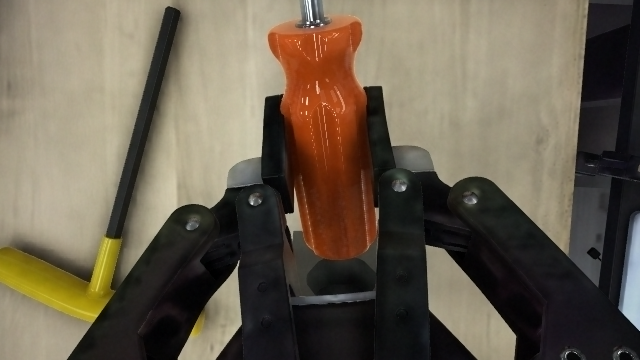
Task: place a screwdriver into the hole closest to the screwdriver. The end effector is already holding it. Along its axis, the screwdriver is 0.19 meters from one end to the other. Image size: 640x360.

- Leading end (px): (341, 241)
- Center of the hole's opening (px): (341, 278)
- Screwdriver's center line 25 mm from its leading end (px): (334, 189)
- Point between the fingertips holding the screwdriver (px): (326, 109)
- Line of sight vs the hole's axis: 47.7 degrees
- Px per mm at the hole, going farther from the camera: 1.6
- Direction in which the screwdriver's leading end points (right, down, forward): [0.12, 0.86, 0.50]
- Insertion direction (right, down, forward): [0.03, 0.87, 0.49]
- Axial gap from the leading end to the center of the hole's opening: 20.1 mm
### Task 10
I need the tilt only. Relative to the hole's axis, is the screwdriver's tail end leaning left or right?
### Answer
Left
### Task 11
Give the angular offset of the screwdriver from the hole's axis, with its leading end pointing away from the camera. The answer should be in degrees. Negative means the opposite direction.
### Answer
1.0
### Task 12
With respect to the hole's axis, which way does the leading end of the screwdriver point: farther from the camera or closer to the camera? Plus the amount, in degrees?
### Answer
1.0 degrees farther
